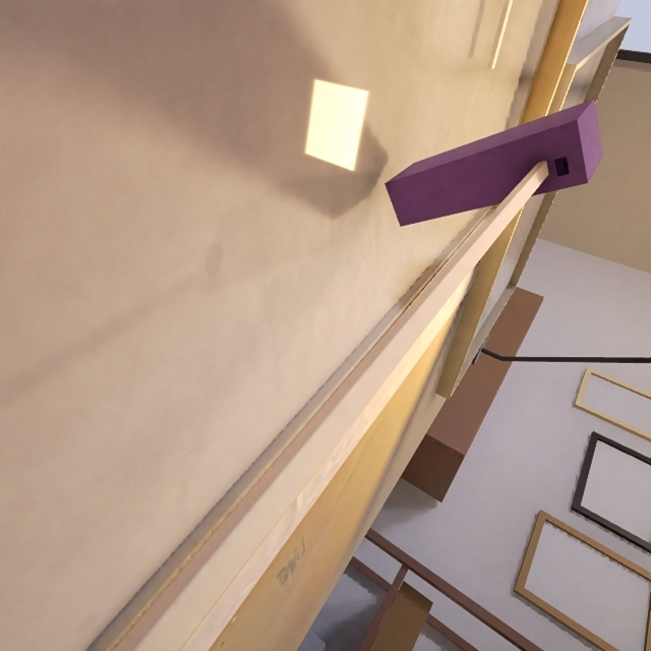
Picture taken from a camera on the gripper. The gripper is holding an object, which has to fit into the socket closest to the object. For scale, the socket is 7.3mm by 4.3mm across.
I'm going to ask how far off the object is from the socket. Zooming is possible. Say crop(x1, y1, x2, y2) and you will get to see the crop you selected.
crop(500, 110, 610, 220)
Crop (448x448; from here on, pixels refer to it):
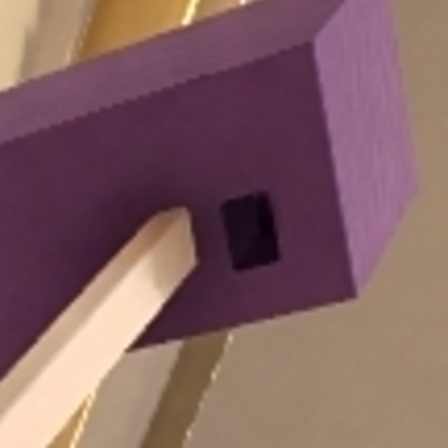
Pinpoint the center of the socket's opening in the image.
(250, 232)
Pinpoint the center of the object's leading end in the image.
(174, 239)
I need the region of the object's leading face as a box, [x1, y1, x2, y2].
[152, 206, 197, 272]
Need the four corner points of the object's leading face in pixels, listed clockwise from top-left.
(152, 215), (186, 206), (197, 264), (162, 272)
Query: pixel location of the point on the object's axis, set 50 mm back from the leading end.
(20, 430)
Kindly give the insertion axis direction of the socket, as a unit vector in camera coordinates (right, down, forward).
[0.58, -0.56, 0.60]
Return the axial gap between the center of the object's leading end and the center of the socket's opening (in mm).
1.4 mm
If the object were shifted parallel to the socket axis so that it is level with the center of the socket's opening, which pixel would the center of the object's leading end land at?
(178, 235)
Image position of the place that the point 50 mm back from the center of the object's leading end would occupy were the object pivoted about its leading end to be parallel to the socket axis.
(17, 437)
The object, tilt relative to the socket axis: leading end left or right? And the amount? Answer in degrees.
0 deg
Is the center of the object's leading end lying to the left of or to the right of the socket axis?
Left
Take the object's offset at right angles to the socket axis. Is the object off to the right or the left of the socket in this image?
The left
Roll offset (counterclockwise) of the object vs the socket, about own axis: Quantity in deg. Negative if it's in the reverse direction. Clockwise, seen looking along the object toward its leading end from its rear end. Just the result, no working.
-1
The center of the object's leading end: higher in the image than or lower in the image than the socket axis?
Lower
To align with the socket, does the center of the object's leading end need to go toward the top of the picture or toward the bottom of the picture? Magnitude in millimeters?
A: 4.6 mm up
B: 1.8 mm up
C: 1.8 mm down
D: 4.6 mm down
B
